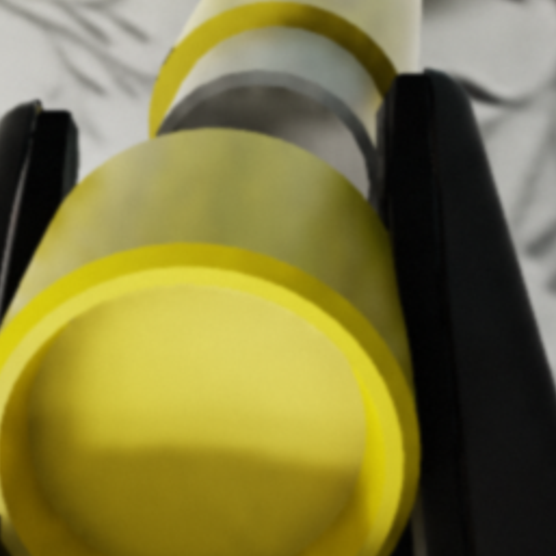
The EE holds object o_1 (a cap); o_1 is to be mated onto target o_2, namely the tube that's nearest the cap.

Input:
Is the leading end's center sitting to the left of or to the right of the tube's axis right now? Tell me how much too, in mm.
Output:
0 mm
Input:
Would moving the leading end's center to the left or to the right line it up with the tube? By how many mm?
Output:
0 mm
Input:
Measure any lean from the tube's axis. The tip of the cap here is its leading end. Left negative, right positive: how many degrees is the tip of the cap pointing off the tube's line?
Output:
-3°
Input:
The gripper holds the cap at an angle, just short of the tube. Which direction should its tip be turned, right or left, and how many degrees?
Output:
Right, 3 degrees
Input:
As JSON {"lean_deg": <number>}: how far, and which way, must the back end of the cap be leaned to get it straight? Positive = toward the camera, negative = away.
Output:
{"lean_deg": -2}
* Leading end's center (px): (217, 307)
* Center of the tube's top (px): (262, 187)
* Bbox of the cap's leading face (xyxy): [30, 128, 403, 474]
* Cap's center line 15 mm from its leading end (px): (201, 405)
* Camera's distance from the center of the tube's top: 13.9 cm
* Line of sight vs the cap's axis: 23°
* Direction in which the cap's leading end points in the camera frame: [0.00, -0.27, 0.96]
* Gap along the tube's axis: 24 mm
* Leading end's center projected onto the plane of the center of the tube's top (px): (256, 187)
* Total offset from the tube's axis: 0 mm
